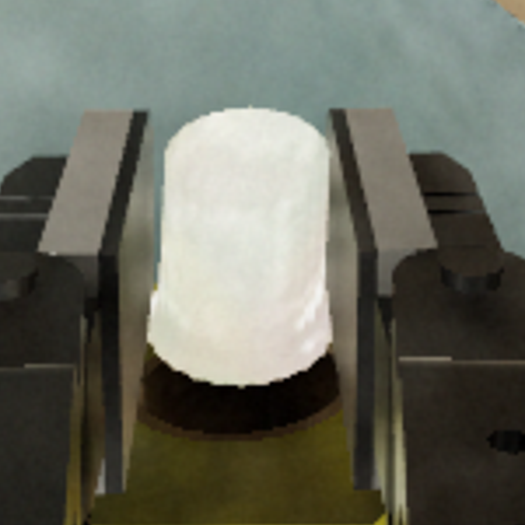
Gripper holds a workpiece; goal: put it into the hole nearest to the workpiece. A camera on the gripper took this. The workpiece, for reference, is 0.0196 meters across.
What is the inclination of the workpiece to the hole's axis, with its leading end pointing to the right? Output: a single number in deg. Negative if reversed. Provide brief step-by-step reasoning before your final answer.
Leading end at [240, 332]
20 mm back along its center line: [241, 164]
If it were straight, that would be at [227, 150]
The difference has a component of 12.3 px to the right
At about 9.84 px/mm, that's 12.3 / 9.84 = 1.2 mm
Its rear end leans asin(1.2 / 20) = 3° that way, so its leading end points to the left
=> -3

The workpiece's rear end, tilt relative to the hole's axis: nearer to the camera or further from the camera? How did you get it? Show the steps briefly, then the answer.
If it were straight, the workpiece would be seen about 65° from end-on
It's seen about 54° from end-on
Its rear end leans 65 - 54 = 11° nearer to the camera, so its leading end points further from the camera
=> Nearer

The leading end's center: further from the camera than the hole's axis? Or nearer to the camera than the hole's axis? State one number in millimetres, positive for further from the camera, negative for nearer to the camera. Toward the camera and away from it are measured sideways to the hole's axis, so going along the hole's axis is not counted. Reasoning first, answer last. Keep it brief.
Leading end at [240, 332], hole at [242, 382]
Gap along the axis ≈ 4.2 mm
Pushed straight in, it lands at [243, 368]
Its miss has a component of 13.8 px further from the camera
Scale that way ≈ 4.41 px/mm
Offset = 13.8 / 4.41 = 3.1 mm
=> 3.1

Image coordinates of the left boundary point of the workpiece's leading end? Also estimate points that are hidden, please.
[145, 335]

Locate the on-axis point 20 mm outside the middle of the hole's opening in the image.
[229, 199]

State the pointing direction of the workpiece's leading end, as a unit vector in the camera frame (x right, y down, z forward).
[-0.02, 0.94, 0.35]

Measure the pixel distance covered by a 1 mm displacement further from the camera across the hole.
4.5

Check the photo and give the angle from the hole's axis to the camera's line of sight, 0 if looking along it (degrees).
63°
